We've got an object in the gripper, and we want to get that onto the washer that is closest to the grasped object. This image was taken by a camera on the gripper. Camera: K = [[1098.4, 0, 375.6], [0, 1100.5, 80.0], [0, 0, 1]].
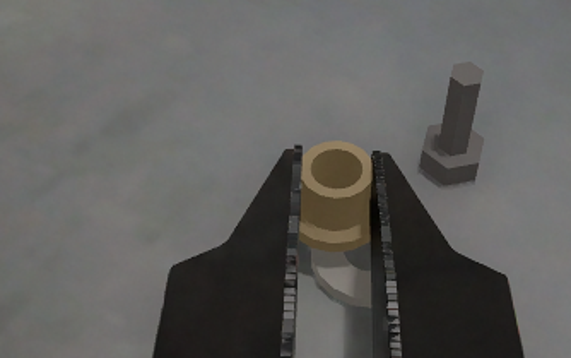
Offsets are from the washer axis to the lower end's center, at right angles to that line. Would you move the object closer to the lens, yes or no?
Yes
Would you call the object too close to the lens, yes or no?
No
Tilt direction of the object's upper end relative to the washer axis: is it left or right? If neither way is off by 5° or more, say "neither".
neither
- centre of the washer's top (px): (368, 250)
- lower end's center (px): (334, 211)
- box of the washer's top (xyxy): [311, 204, 425, 299]
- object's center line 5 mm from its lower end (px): (335, 188)
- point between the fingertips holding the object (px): (336, 155)
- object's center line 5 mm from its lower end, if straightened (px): (336, 188)
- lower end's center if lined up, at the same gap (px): (370, 235)
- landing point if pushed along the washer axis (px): (333, 226)
